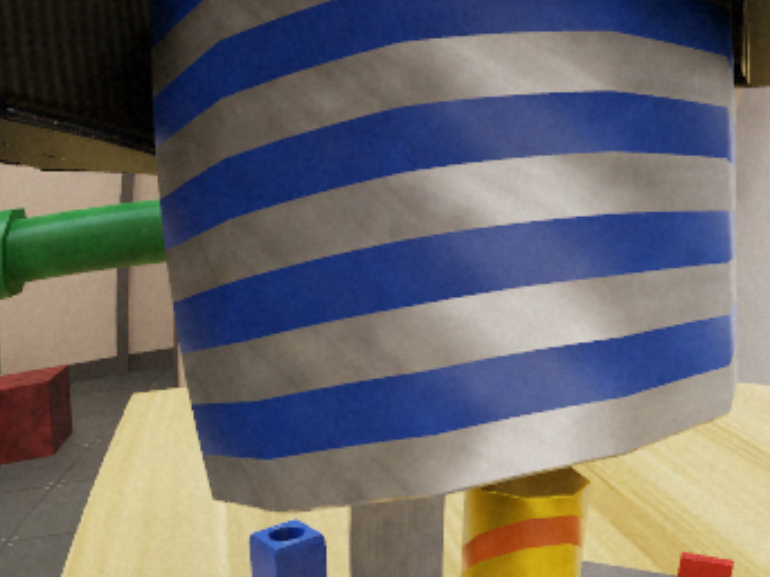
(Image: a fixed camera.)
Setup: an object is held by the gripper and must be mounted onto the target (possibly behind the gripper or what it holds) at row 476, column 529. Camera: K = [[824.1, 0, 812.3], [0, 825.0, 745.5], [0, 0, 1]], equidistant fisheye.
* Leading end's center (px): (473, 416)
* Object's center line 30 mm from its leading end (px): (446, 81)
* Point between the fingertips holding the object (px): (466, 95)
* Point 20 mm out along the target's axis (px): (556, 269)
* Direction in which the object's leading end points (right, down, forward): [-0.01, 0.81, 0.59]
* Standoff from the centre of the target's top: 7 mm
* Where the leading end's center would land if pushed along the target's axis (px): (468, 487)
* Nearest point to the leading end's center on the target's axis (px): (536, 409)
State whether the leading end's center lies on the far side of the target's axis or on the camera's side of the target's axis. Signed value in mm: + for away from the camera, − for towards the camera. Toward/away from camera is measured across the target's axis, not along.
-4
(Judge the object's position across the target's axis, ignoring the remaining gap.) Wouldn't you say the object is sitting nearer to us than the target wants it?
Yes
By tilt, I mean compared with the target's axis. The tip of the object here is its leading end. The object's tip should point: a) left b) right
a
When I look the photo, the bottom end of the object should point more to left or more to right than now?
left
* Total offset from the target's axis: 7 mm
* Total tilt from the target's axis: 13 degrees
